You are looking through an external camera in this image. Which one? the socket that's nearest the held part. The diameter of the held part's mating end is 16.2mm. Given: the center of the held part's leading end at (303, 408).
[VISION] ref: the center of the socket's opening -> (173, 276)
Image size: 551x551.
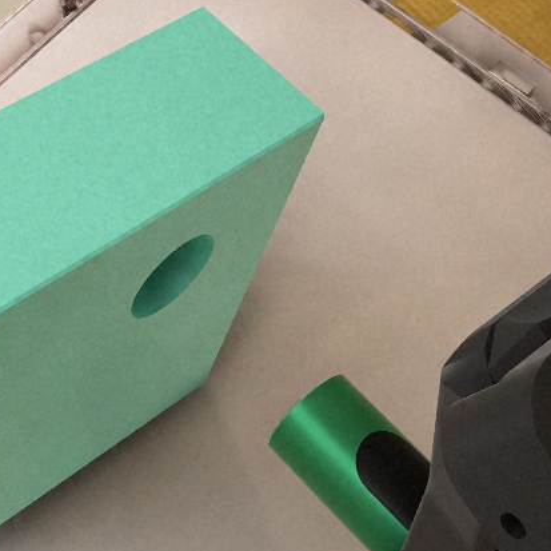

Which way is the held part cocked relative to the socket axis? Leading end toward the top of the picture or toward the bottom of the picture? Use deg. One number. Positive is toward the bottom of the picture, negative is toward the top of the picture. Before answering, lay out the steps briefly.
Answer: Leading end at (303, 408)
20 mm back along its center line: (396, 503)
If it were straight, that would be at (398, 502)
The difference has a component of 1.9 px toward the bottom of the picture
At about 6.7 px/mm, that's 1.9 / 6.7 = 0.3 mm
Its rear end leans asin(0.3 / 20) = 1° that way, so its leading end points toward the top of the picture
Answer: -1
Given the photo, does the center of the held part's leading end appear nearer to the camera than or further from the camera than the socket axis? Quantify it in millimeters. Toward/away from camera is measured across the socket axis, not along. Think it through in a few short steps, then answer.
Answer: Leading end at (303, 408), socket at (173, 276)
Gap along the axis ≈ 34.4 mm
Pushed straight in, it lands at (153, 260)
Its miss has a component of 25.5 px nearer to the camera
Scale that way ≈ 1.94 px/mm
Offset = 25.5 / 1.94 = 13.1 mm
Answer: 13.1 mm nearer
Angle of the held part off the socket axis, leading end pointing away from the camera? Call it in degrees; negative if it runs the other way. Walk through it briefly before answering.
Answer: If it were straight, the held part would be seen about 78° from end-on
It's seen about 77° from end-on
Its rear end leans 78 - 77 = 1° nearer to the camera, so its leading end points further from the camera
Answer: 1
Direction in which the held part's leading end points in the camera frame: [-0.63, -0.66, 0.40]
